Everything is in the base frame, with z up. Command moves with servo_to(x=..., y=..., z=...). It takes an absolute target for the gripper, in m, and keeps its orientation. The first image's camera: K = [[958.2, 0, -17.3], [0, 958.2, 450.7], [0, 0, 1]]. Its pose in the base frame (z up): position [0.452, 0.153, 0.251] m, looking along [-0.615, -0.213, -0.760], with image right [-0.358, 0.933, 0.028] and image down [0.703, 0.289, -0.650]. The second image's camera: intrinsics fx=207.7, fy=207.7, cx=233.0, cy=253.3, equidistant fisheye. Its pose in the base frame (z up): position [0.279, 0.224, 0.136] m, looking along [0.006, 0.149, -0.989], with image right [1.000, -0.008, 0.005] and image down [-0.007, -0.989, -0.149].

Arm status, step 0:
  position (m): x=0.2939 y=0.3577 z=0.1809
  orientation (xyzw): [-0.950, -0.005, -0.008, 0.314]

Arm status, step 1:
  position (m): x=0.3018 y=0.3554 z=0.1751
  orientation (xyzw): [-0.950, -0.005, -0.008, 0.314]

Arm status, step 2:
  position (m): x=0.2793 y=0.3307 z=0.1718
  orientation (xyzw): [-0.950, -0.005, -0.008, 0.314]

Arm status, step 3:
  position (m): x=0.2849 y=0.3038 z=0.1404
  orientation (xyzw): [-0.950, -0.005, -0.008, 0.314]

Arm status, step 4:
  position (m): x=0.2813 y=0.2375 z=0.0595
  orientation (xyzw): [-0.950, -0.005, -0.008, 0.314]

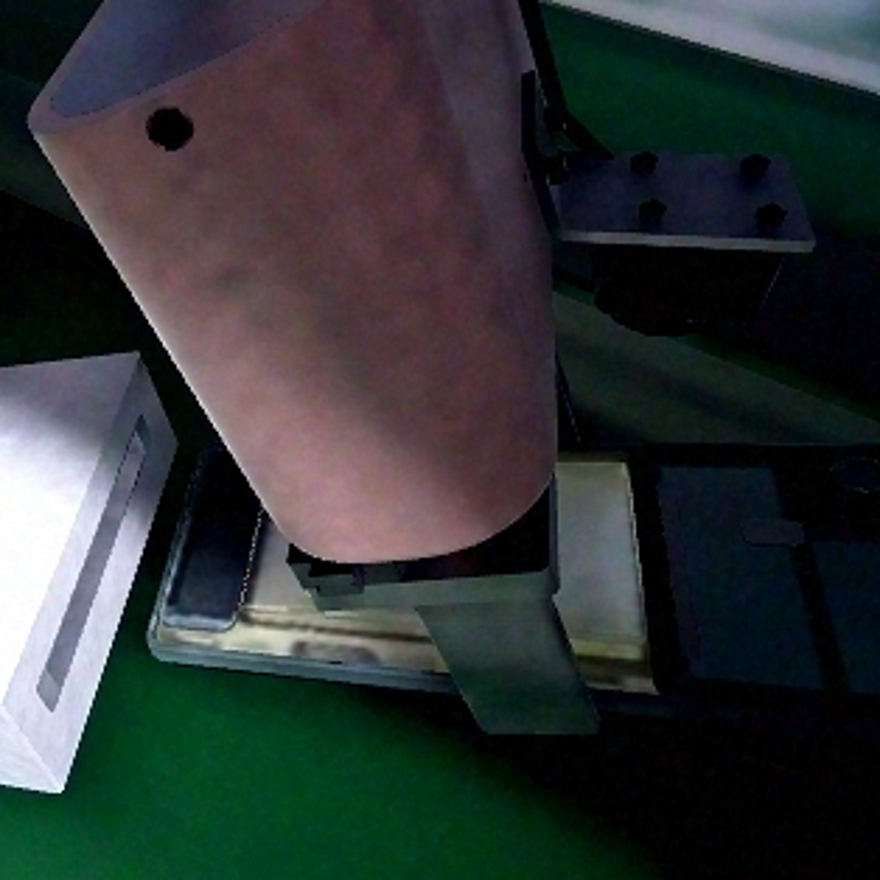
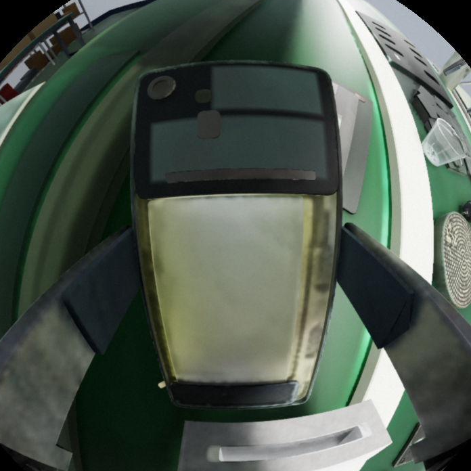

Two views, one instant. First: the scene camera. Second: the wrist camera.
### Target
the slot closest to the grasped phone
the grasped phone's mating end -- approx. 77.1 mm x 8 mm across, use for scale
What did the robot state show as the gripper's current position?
x=0.2813 y=0.2375 z=0.0595

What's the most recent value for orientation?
[-0.950, -0.005, -0.008, 0.314]

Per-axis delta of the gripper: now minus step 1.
x=-0.0205 y=-0.1179 z=-0.1156
